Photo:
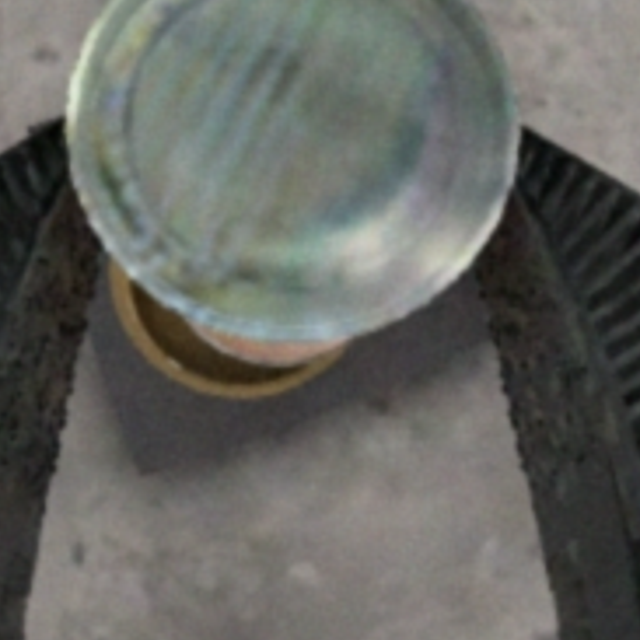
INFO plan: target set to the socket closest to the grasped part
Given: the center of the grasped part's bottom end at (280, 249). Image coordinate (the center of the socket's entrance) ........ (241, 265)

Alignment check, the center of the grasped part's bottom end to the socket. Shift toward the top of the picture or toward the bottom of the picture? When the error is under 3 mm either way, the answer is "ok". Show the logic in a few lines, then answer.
Lower end at (280, 249), socket at (241, 265)
Gap along the axis ≈ 0.3 mm
Pushed straight in, it lands at (280, 249)
Its miss has a component of 16.7 px toward the top of the picture
Scale that way ≈ 4.52 px/mm
Offset = 16.7 / 4.52 = 3.7 mm
Answer: Down
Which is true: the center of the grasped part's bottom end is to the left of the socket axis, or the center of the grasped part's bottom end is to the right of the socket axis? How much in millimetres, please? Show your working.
Lower end at (280, 249), socket at (241, 265)
Gap along the axis ≈ 0.3 mm
Pushed straight in, it lands at (280, 249)
Its miss has a component of 39.2 px to the right
Scale that way ≈ 4.65 px/mm
Offset = 39.2 / 4.65 = 8.4 mm
Answer: Right, 8.4 mm
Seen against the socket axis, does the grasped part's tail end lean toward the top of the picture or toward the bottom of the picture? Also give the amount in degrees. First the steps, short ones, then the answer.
Lower end at (280, 249)
50 mm back along its center line: (286, 192)
If it were straight, that would be at (288, 191)
The difference has a component of 1.9 px toward the bottom of the picture
At about 6.2 px/mm, that's 1.9 / 6.2 = 0.3 mm
Its tail end leans asin(0.3 / 50) = 0° that way
Answer: 0 deg
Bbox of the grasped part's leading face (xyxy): [162, 138, 397, 366]
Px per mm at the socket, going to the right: 4.7
